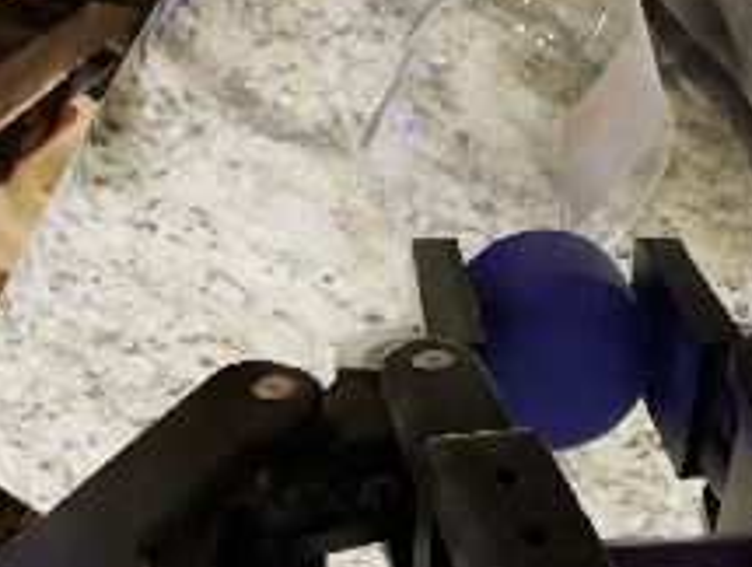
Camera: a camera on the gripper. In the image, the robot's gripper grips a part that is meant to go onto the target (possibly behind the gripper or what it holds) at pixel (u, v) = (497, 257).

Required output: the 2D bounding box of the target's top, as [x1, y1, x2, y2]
[425, 190, 569, 319]
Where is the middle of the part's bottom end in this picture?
[537, 316]
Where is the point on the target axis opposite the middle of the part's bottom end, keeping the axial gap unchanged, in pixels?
[490, 297]
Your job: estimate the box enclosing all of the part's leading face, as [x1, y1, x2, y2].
[442, 227, 628, 398]
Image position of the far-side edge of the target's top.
[490, 319]
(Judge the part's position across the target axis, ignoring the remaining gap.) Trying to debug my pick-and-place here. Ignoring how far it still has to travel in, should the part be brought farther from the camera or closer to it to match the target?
Closer
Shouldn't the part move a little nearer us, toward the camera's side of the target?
Yes
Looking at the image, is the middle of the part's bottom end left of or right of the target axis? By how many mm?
Right, 7.9 mm
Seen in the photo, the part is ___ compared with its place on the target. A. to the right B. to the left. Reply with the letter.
A
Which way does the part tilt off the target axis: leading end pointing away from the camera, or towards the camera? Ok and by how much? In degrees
Away, 5.7 degrees
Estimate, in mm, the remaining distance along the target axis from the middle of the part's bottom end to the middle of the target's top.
13.9 mm
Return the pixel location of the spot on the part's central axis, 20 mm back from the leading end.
[560, 377]
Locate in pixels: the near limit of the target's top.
[503, 190]
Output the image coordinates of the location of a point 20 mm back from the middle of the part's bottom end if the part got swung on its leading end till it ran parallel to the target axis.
[531, 387]
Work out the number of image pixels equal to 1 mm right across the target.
5.7
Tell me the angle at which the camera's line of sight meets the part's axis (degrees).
28.9 degrees
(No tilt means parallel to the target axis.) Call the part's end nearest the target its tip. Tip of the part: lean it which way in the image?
Right
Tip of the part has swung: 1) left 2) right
1
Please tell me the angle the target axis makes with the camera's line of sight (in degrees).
28.6 degrees
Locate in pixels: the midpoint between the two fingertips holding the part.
[541, 292]
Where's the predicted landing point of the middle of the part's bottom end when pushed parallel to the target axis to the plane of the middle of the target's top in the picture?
[540, 275]
